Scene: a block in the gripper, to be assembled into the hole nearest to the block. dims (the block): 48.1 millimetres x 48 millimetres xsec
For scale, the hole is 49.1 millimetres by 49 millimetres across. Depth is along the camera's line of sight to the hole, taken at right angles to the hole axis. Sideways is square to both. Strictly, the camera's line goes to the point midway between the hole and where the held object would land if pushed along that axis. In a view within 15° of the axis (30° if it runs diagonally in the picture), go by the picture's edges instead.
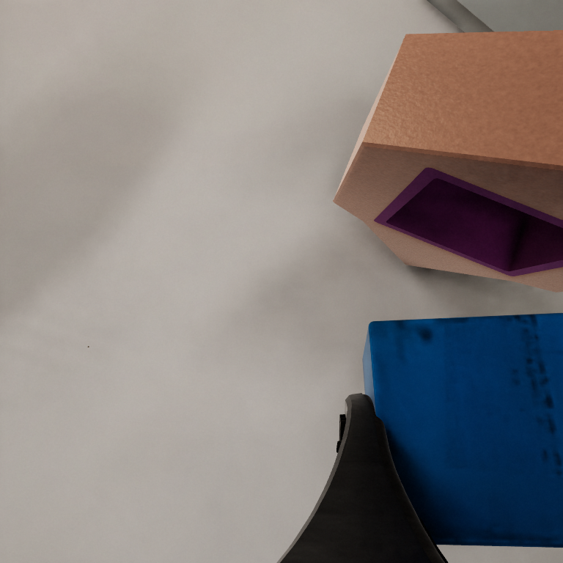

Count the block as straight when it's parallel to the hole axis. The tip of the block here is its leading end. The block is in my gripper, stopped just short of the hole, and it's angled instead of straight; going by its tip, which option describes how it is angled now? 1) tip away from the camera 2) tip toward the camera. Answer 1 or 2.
1
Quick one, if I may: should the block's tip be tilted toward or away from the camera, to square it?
Toward
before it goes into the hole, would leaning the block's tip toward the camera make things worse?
no
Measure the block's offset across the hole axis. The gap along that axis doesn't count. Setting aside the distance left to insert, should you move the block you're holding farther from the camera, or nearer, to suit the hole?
Farther
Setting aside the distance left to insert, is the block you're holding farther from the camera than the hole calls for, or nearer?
Nearer
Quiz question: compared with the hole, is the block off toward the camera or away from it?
Toward it
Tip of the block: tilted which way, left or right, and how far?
26° to the left
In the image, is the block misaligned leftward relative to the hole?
No
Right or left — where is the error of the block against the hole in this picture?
Right
